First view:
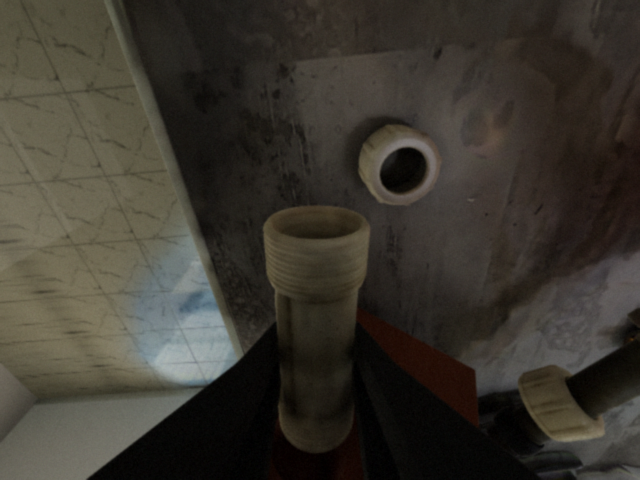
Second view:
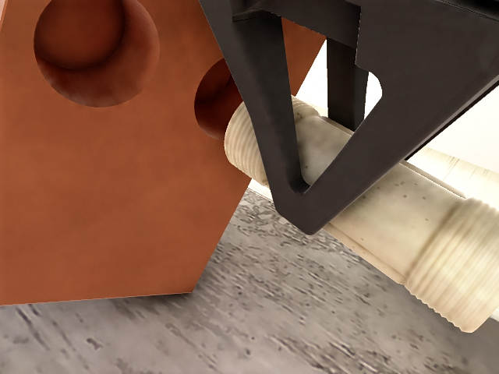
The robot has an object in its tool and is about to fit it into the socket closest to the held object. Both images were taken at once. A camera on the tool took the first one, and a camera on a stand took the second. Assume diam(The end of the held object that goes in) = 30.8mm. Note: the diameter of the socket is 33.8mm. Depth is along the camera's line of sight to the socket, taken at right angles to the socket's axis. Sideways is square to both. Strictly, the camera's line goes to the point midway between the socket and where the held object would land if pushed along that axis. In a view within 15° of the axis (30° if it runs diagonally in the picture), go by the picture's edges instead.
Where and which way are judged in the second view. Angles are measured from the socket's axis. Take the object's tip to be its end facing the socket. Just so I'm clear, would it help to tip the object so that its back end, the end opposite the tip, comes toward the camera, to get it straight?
Yes

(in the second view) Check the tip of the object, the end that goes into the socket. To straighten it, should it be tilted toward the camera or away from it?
Away from it

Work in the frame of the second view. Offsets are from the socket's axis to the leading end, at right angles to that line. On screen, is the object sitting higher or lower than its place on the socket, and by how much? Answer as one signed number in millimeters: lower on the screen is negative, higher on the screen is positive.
-3.4 mm

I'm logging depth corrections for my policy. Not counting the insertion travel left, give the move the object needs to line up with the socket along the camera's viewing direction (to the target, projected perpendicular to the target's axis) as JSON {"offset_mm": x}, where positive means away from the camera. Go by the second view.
{"offset_mm": -3.6}

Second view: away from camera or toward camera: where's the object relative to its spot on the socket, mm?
away from camera, 3.6 mm
